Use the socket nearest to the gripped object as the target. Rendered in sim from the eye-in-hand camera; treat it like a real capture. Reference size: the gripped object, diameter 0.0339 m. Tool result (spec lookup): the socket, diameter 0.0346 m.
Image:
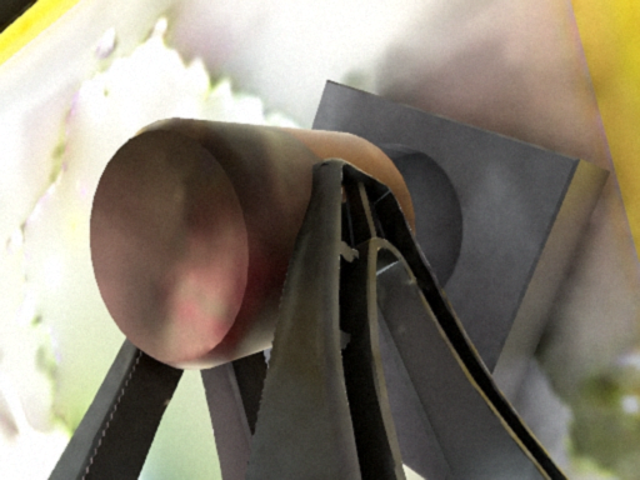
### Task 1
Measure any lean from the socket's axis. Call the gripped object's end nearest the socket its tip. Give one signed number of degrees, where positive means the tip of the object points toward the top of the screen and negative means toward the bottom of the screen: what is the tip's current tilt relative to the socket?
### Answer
6.3
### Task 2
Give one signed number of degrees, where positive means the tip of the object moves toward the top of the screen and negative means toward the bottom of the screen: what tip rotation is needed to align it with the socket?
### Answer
-6.3
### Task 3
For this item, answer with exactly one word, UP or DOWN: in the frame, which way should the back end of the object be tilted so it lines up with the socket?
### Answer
UP
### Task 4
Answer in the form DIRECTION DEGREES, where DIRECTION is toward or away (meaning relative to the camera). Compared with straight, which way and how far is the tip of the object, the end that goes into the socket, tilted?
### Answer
away 2.6
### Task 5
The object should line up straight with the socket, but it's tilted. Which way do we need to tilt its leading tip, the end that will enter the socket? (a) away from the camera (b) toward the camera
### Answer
b
